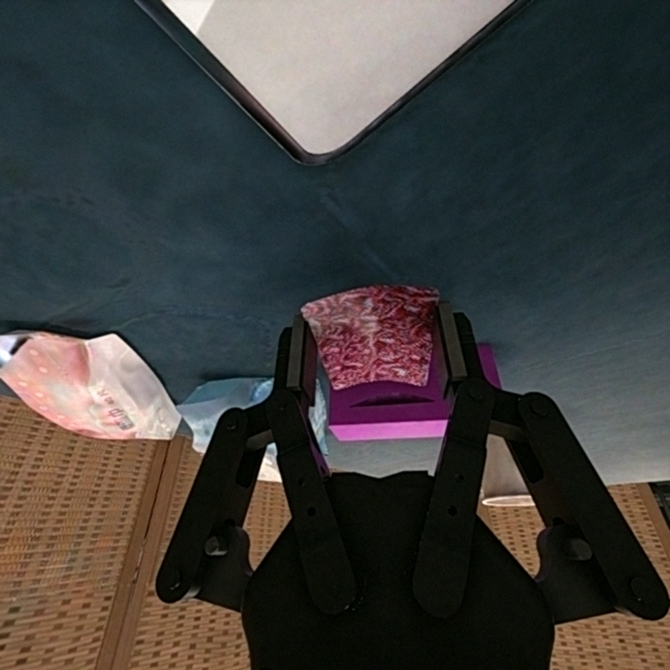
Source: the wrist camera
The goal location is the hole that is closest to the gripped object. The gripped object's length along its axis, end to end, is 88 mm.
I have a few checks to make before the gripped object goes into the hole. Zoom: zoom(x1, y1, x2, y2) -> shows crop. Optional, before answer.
zoom(310, 260, 500, 450)
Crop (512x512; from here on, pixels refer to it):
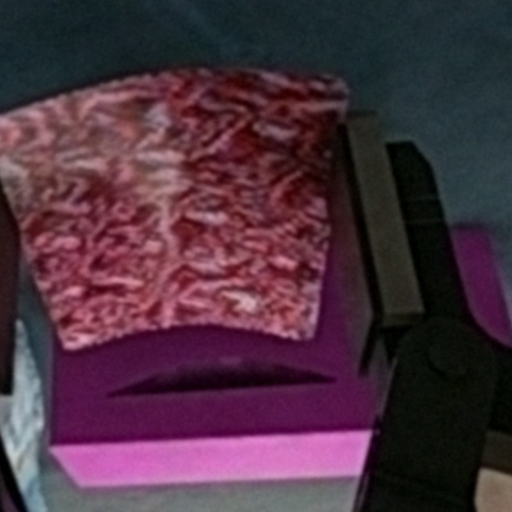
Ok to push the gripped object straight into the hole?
No. Tilt the gripped object's back end 4° to the left, pivoting on its leading end. Shift the gripped object 4.7 mm to the right and 1.4 mm away from the viewer. Then slide it straight in.
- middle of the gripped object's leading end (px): (186, 334)
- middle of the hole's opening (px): (217, 373)
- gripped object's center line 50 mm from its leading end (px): (171, 220)
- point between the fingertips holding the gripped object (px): (165, 173)
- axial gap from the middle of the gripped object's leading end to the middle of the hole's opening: 30.9 mm
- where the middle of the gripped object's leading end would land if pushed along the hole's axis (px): (201, 383)
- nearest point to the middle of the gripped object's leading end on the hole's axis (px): (205, 324)
